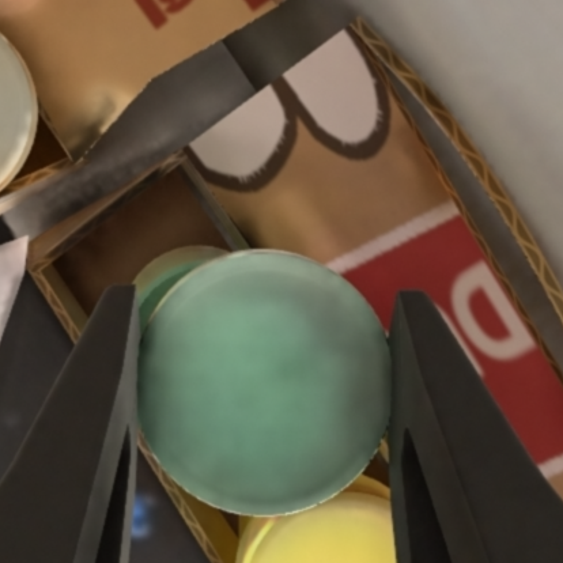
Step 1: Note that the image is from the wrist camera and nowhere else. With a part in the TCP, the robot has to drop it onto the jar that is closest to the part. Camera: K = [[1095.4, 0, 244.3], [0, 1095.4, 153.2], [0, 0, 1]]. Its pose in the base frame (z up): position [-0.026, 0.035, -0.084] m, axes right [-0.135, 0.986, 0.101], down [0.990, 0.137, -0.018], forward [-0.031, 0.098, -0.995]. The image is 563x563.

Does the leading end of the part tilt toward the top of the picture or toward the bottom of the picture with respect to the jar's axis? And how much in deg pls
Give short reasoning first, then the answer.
Leading end at [261, 372]
10 mm back along its center line: [265, 385]
If it were straight, that would be at [271, 388]
The difference has a component of 2.9 px toward the top of the picture
At about 8.75 px/mm, that's 2.9 / 8.75 = 0.3 mm
Its tail end leans asin(0.3 / 10) = 2° that way, so its leading end points toward the bottom of the picture
=> 2 deg down
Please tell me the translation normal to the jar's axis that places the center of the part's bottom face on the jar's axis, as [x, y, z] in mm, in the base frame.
[1.4, -4.7, 0.0]
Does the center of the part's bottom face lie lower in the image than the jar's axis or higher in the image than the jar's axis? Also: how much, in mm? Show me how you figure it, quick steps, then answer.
Leading end at [261, 372], jar at [208, 346]
Gap along the axis ≈ 25.9 mm
Pushed straight on, it lands at [241, 340]
Its miss has a component of 4.9 px toward the top of the picture
Scale that way ≈ 6.82 px/mm
Offset = 4.9 / 6.82 = 0.7 mm
=> 0.7 mm higher
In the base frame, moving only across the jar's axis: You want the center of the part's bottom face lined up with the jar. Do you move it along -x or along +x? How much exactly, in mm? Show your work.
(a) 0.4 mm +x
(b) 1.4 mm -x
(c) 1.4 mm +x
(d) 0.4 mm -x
Move right ≈ -4.8 mm, along [-0.14, 0.99, 0.00]
Move toward the bottom of the picture ≈ 0.7 mm, along [0.99, 0.14, 0.00]
x: -4.8 × -0.14 + 0.7 × 0.99 = 1.4 mm
=> c
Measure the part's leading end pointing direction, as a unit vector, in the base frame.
[0.02, 0.08, -1.00]
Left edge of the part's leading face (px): [137, 373]
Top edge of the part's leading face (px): [261, 248]
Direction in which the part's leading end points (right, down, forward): [-0.03, 0.05, 1.00]
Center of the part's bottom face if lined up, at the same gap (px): [222, 379]
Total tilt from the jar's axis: 5 deg
